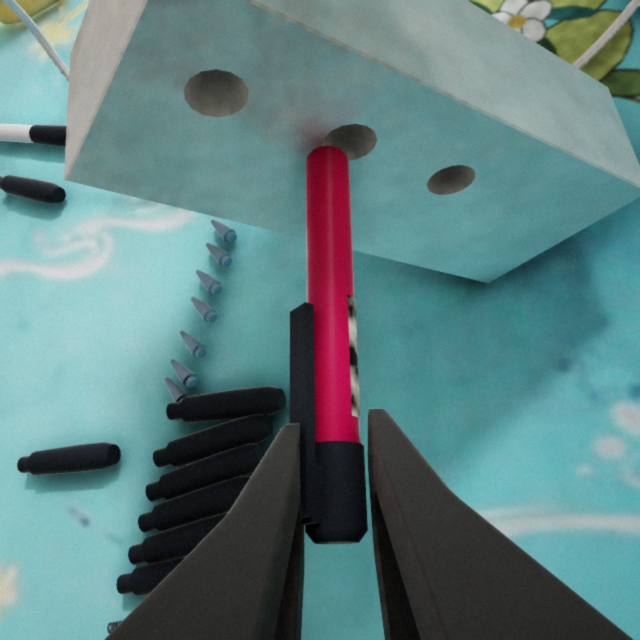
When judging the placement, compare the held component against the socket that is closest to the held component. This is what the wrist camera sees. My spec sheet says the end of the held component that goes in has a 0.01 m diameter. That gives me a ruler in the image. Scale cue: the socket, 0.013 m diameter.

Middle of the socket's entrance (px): (349, 143)

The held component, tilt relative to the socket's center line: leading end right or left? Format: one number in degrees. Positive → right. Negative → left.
6

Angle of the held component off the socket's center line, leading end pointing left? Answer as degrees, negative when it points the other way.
-6
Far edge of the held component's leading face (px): (329, 171)
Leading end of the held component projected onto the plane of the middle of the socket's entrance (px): (325, 150)
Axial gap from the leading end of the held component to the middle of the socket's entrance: 2 mm
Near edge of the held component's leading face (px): (324, 144)

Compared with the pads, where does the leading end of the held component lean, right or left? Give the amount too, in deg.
1° right
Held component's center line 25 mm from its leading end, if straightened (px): (341, 252)

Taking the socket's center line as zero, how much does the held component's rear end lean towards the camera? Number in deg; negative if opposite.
1
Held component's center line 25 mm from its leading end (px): (329, 252)
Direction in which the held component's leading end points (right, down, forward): [-0.02, -0.92, 0.40]
